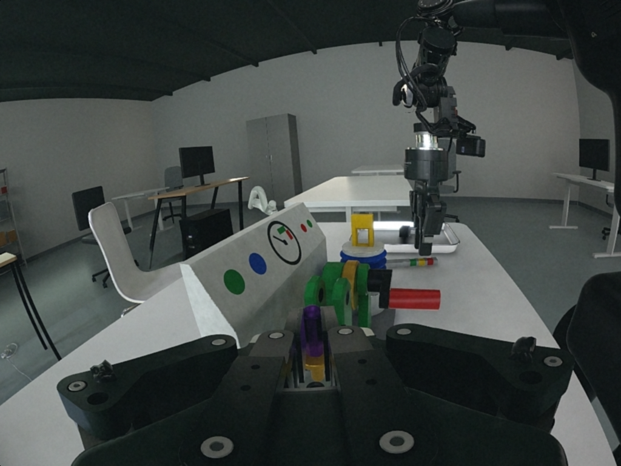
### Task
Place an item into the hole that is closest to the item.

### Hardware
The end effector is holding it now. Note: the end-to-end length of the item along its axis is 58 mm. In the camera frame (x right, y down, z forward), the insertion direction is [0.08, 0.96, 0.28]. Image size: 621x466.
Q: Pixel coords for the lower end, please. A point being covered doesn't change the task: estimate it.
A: [318, 378]
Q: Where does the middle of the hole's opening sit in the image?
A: [315, 388]
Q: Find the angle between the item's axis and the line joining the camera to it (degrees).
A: 36°
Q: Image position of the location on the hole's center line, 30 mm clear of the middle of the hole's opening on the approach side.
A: [311, 356]
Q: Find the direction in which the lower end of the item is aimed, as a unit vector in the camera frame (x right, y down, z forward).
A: [0.07, 0.92, 0.38]
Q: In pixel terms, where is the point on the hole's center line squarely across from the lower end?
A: [313, 374]
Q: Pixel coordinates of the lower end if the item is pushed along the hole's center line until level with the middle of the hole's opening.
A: [319, 393]
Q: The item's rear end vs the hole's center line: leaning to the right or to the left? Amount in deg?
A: 0°
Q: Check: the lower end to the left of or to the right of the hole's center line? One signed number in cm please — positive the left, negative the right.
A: -0.3
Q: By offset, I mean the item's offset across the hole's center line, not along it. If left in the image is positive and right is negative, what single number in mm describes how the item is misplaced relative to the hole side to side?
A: -3 mm
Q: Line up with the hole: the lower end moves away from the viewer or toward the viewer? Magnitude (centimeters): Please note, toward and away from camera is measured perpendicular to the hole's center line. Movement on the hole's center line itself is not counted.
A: Away, 0.5 cm
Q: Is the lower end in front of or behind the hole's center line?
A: In front
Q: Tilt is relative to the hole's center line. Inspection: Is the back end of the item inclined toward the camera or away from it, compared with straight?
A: The back end is inclined 6° toward the camera.
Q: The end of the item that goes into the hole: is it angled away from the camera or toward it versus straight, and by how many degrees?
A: Away from the camera, 6°
